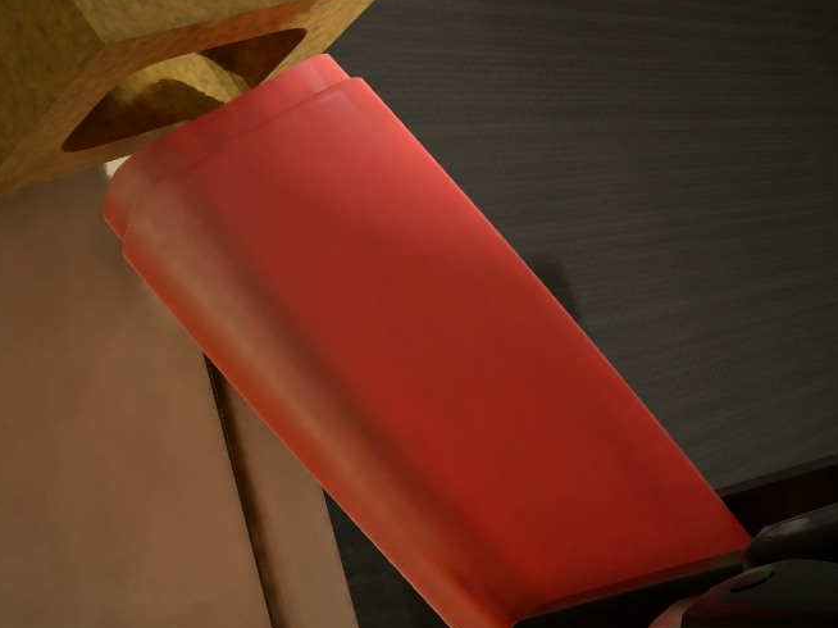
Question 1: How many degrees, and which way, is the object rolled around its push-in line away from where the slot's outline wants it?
24.7° counterclockwise.

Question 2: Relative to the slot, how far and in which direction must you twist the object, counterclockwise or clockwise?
Twist it 24.7° clockwise.

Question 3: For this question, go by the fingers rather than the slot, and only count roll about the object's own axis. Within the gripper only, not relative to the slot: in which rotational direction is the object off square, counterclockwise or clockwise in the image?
Counterclockwise

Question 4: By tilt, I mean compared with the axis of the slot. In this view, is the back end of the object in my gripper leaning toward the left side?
No

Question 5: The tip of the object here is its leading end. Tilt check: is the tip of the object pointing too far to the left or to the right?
left

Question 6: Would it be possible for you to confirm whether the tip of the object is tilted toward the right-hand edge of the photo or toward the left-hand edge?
It is tilted toward the left-hand edge.

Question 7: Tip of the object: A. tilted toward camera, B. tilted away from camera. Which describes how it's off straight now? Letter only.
B

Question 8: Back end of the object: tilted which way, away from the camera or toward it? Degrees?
Toward the camera, 7.0°

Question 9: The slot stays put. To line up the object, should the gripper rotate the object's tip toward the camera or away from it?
Rotate the tip 7.0° toward the camera.

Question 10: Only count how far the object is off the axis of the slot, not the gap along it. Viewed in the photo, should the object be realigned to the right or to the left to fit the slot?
Right

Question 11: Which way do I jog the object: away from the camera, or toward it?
toward

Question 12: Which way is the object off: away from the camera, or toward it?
away
